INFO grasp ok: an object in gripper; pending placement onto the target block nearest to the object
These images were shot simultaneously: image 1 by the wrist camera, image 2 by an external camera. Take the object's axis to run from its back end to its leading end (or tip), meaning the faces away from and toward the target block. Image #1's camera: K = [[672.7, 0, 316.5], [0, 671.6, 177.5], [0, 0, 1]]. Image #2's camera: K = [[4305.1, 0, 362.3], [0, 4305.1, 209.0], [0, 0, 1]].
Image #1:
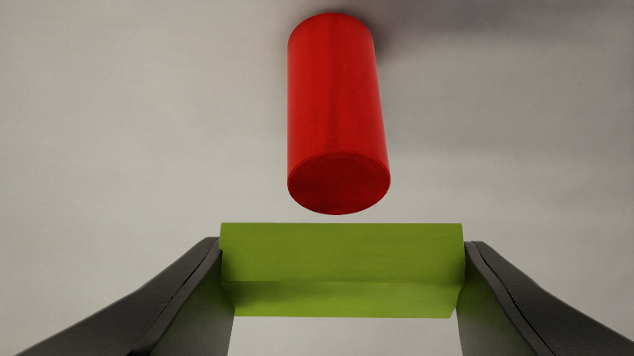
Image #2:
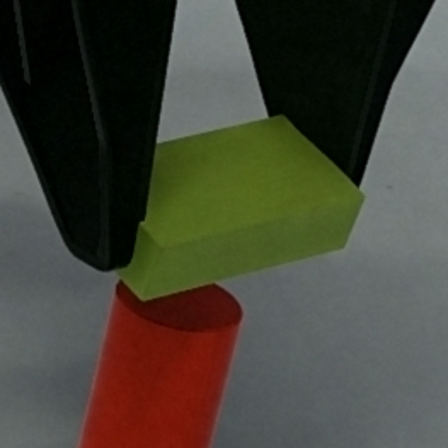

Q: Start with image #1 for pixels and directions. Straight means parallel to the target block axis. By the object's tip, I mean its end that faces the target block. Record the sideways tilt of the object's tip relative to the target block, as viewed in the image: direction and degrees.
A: Right, 4°
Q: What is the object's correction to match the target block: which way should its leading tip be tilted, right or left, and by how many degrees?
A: Left, 4 degrees
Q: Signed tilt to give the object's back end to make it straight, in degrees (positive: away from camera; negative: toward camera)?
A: -12°
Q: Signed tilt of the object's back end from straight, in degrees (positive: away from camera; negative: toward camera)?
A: +12°
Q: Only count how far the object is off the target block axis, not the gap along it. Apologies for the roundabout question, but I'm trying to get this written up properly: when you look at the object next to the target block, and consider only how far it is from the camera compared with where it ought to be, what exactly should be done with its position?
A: Move it closer to the camera
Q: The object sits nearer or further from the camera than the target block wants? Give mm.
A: Further, 2.4 mm.
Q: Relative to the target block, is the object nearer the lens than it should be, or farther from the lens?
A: Farther
